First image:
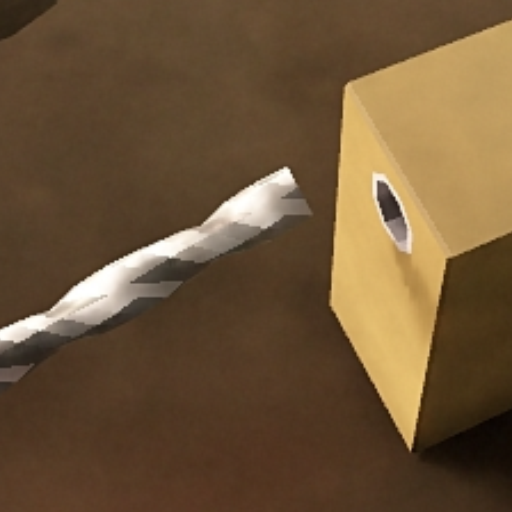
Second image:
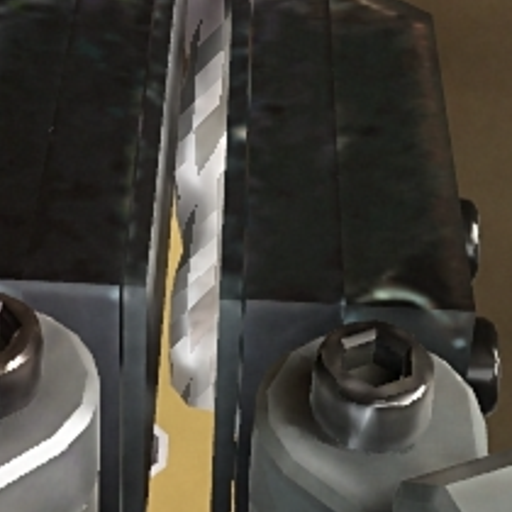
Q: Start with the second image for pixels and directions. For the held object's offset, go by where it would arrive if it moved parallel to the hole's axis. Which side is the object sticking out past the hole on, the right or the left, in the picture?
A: right
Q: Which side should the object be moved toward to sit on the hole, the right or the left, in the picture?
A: left
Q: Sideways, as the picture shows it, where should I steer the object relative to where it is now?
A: Further left
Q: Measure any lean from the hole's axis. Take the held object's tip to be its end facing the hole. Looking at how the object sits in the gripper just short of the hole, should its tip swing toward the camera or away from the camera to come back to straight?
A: Its tip should swing 13° away from the camera.
